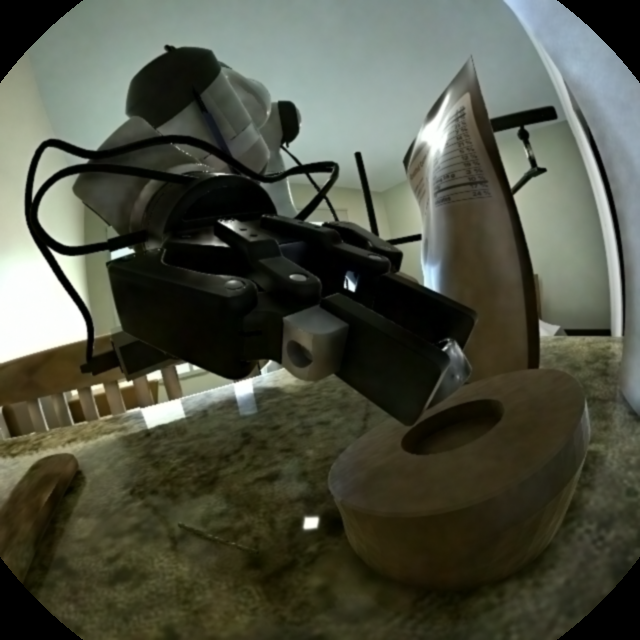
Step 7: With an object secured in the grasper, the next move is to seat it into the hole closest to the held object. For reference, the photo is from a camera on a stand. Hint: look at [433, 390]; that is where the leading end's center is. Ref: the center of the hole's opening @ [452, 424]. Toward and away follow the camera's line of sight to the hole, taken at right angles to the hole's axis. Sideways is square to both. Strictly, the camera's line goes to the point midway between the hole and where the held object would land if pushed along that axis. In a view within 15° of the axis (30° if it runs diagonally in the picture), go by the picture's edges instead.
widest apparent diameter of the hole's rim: 110 px
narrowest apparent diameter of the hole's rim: 40 px
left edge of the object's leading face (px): [395, 412]
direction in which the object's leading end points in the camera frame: [0.52, 0.84, -0.15]
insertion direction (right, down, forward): [0.37, 0.92, -0.16]

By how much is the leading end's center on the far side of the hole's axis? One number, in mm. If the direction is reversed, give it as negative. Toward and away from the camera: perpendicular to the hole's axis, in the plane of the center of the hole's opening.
6

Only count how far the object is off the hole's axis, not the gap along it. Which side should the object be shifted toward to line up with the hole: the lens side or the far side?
the lens side

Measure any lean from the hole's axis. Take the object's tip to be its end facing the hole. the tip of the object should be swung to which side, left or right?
left
